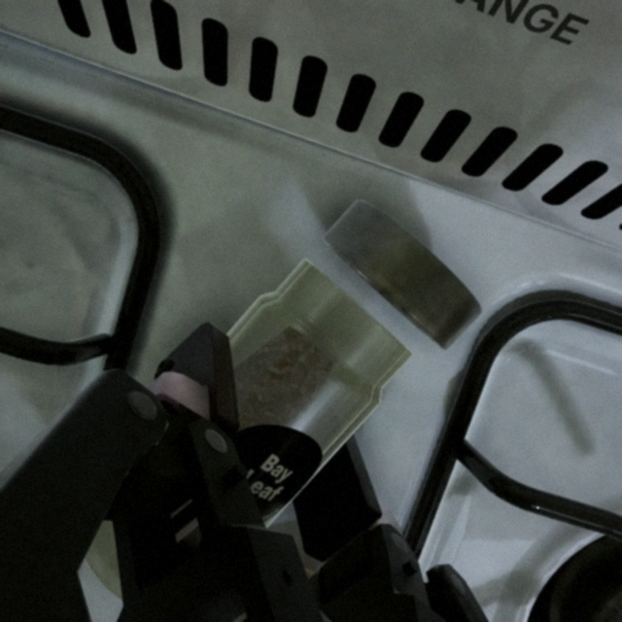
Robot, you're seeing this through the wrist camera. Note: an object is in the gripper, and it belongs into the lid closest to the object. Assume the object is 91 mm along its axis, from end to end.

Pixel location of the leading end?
(359, 305)
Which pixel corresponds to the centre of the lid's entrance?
(382, 294)
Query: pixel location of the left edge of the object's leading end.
(305, 257)
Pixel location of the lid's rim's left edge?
(327, 245)
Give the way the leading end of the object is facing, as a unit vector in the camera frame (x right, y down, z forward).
[0.66, -0.75, -0.08]
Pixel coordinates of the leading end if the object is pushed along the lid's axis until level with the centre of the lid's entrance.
(375, 287)
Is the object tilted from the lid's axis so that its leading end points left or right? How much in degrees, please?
1° left
